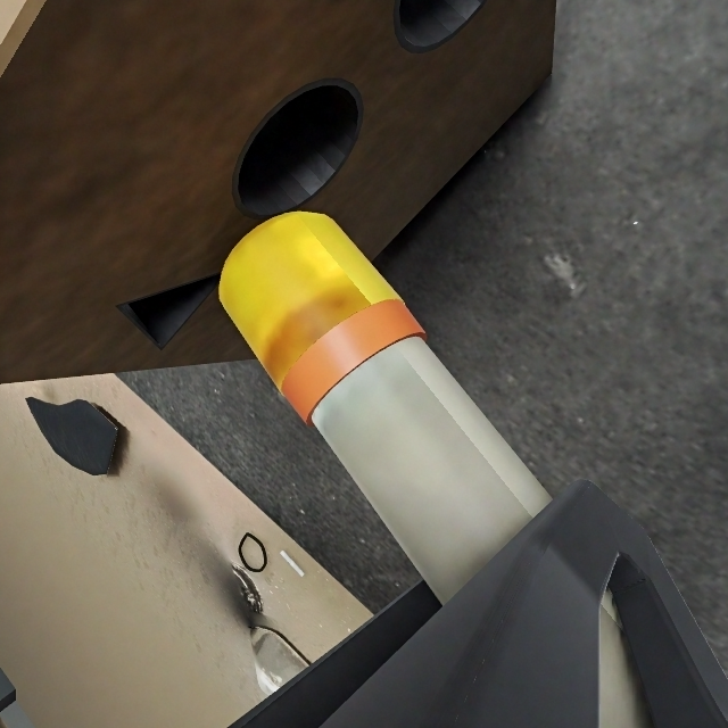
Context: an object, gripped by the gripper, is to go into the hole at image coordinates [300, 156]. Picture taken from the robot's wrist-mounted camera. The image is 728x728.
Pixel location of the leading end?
(273, 256)
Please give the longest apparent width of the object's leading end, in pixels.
127 px
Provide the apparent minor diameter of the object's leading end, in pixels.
67 px
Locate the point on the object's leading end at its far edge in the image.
(296, 275)
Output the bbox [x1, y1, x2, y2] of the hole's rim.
[237, 85, 358, 214]
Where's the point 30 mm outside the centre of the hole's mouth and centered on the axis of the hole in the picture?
(402, 264)
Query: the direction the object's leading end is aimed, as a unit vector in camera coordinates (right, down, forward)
[-0.59, -0.77, 0.25]
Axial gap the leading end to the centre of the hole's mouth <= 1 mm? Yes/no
No
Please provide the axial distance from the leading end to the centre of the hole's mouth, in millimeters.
9 mm
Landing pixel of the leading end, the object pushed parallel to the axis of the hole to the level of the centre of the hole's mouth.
(246, 226)
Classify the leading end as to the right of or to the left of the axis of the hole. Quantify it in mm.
Left, 17 mm
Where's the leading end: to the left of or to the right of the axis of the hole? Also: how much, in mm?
Left, 17 mm
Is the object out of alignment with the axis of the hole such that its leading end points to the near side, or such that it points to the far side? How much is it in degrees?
Far side, 5 degrees
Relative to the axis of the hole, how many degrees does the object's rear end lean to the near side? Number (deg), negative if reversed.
5
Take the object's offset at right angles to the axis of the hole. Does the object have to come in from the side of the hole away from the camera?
Yes
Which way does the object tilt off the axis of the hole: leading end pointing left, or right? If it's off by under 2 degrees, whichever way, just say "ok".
Right
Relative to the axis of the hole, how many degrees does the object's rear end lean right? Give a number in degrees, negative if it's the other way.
-3
